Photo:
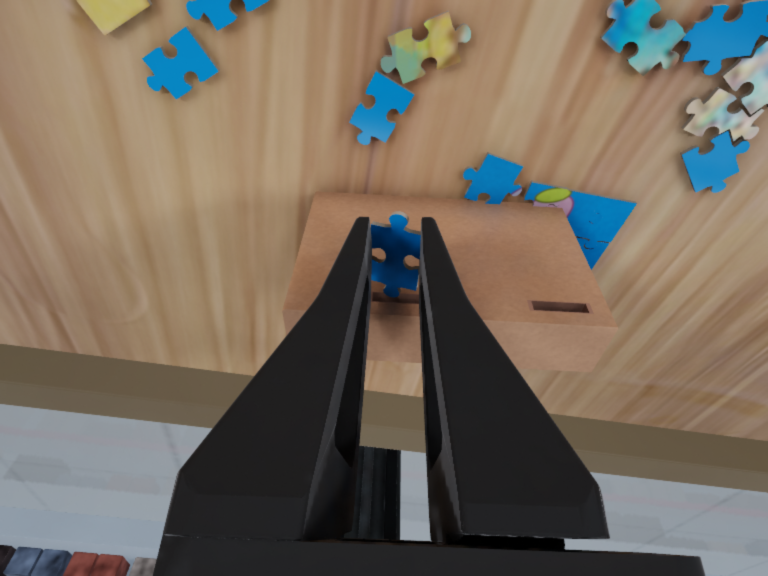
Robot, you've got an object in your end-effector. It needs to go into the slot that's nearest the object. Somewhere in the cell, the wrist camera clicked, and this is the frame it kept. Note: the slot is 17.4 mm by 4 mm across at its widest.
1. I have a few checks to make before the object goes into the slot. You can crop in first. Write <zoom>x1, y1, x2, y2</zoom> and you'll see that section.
<zoom>310, 170, 450, 310</zoom>
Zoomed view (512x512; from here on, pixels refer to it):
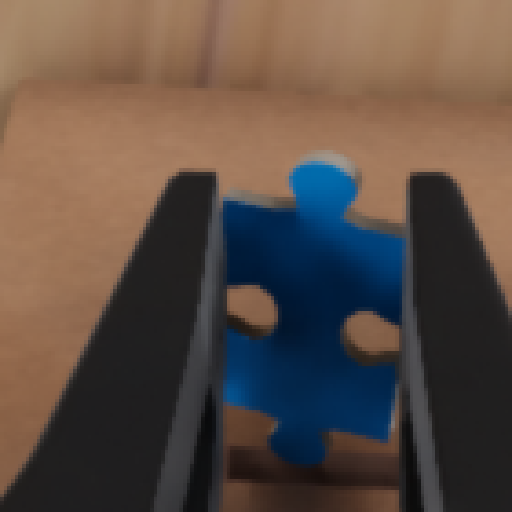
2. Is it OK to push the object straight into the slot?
Not yet. Roll the object 15° counterclockwise, as seen from its rear end. Shift the object 3 mm right. Then push it straight in.
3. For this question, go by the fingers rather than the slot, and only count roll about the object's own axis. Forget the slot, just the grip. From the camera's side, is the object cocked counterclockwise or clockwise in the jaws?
clockwise
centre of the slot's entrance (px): [328, 468]
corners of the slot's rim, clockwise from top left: [229, 446], [428, 457], [430, 490], [226, 479]
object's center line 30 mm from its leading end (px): [328, 157]
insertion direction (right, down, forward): [-0.04, 0.72, 0.69]
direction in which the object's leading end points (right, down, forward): [-0.06, 0.74, 0.67]
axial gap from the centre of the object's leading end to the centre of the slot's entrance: 1 mm
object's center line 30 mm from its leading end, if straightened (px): [320, 163]
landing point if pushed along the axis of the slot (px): [297, 467]
